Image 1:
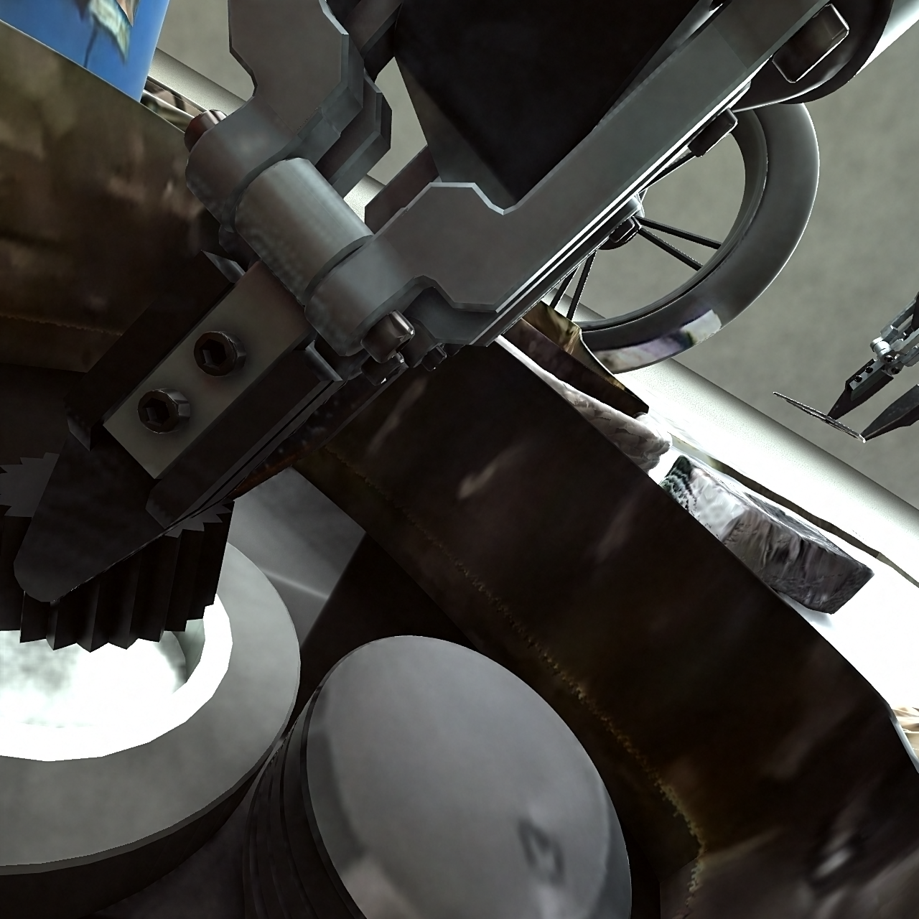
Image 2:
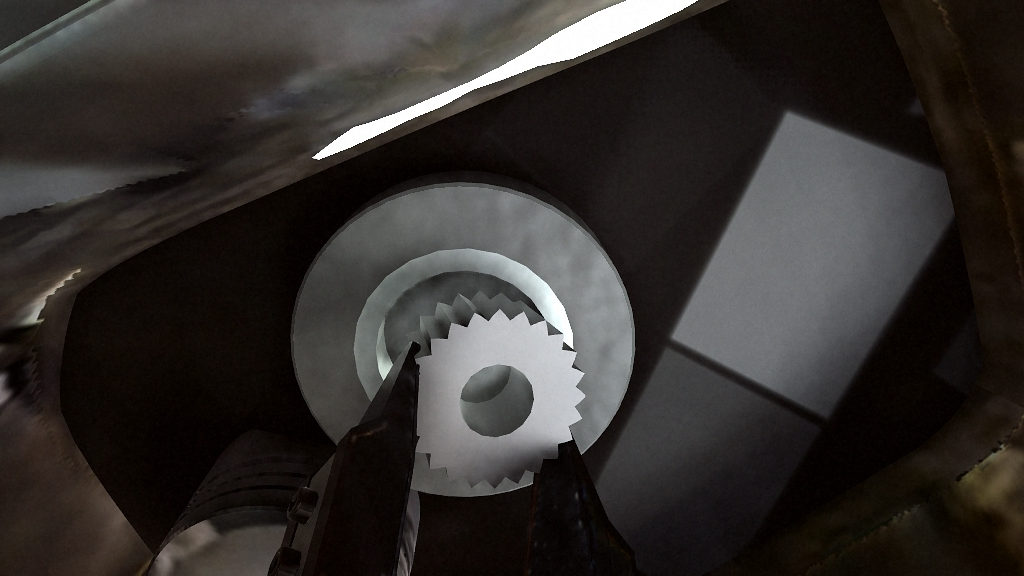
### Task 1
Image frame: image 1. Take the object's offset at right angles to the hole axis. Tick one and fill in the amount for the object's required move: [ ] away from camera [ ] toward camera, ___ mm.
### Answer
Toward camera, 4 mm
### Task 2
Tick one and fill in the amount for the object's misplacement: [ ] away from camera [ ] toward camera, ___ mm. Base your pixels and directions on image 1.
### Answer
Away from camera, 4 mm
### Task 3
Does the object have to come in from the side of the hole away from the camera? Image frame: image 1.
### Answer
Yes
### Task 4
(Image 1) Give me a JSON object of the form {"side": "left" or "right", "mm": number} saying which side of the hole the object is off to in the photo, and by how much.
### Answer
{"side": "right", "mm": 1}
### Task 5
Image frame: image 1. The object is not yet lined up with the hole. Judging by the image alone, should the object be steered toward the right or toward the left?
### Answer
Toward the left
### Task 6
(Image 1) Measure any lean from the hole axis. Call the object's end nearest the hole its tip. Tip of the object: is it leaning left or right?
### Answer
Right.
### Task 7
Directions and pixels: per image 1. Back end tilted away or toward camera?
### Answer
away
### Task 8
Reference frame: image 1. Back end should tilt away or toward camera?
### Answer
toward
